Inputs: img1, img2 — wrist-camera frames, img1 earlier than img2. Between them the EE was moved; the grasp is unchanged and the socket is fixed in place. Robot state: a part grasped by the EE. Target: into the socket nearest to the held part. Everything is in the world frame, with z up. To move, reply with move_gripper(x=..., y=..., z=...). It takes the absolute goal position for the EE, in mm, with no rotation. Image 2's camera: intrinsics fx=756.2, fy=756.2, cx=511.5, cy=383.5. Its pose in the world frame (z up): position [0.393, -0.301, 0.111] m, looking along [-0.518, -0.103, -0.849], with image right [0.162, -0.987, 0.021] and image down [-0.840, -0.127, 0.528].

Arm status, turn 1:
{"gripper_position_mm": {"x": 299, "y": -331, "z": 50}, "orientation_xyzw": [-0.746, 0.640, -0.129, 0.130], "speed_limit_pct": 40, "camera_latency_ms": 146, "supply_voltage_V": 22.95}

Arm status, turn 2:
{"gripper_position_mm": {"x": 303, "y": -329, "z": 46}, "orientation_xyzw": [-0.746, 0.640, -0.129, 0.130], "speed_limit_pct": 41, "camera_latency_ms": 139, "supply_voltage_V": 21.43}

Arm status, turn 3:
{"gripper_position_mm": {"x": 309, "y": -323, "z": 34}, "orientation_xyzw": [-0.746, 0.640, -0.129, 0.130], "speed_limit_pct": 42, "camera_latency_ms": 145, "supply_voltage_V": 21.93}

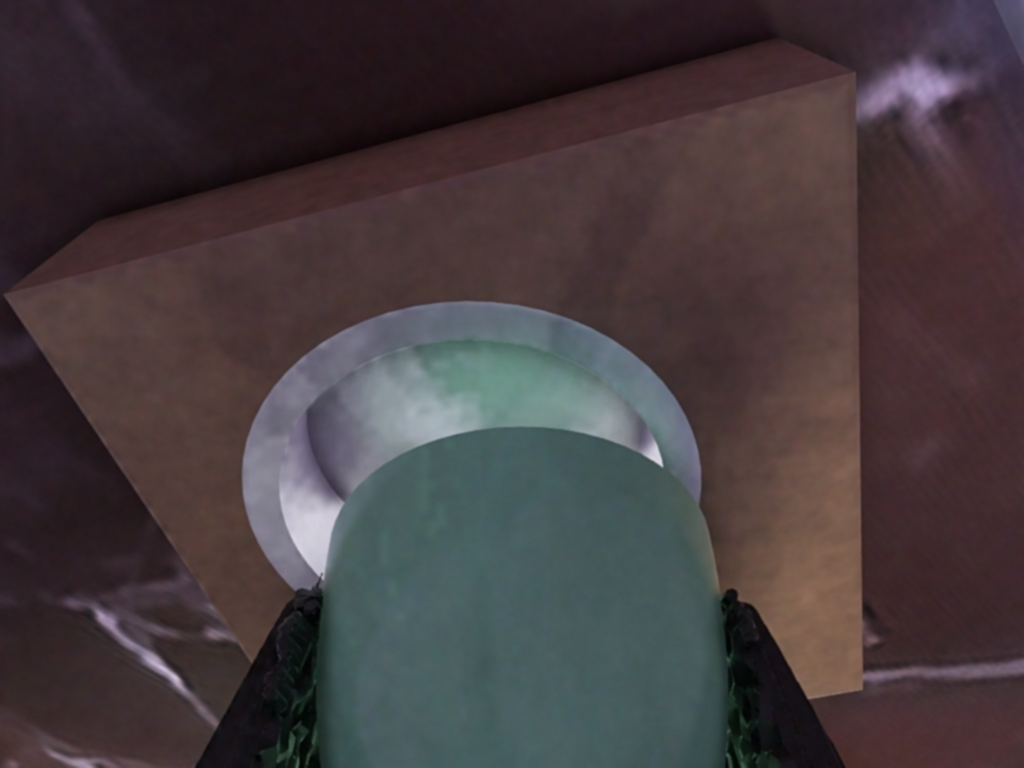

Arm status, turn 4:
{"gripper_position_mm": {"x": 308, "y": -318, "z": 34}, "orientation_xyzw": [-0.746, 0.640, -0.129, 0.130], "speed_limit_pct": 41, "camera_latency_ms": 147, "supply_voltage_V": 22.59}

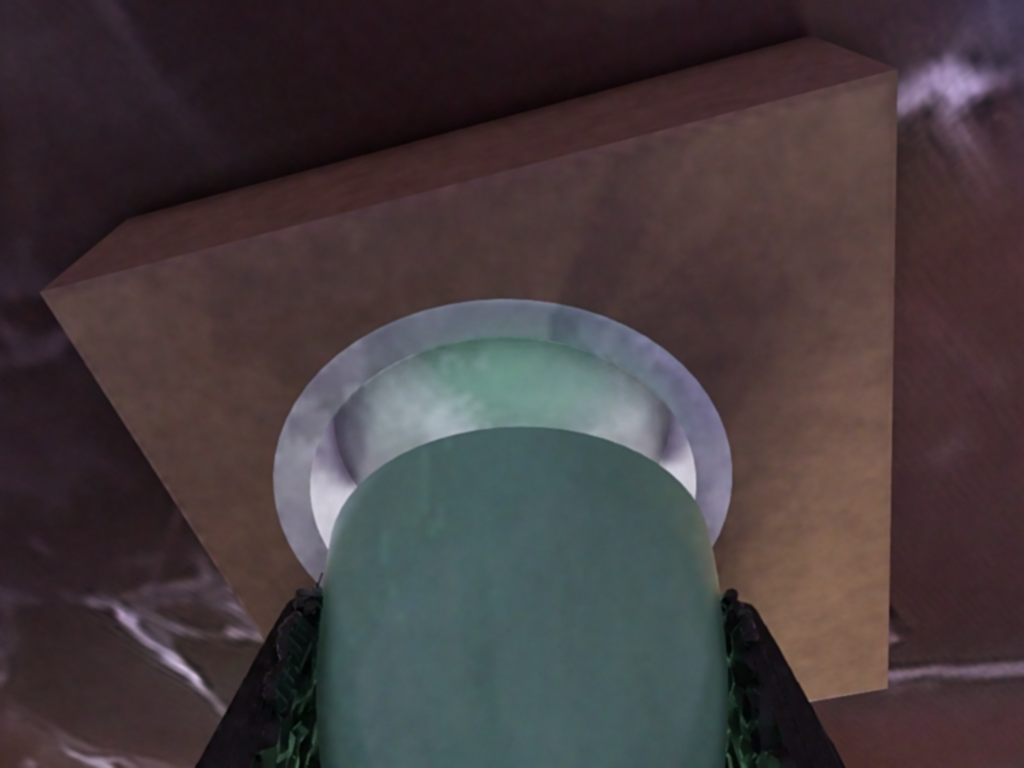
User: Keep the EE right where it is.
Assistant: move_gripper(x=308, y=-318, z=34)
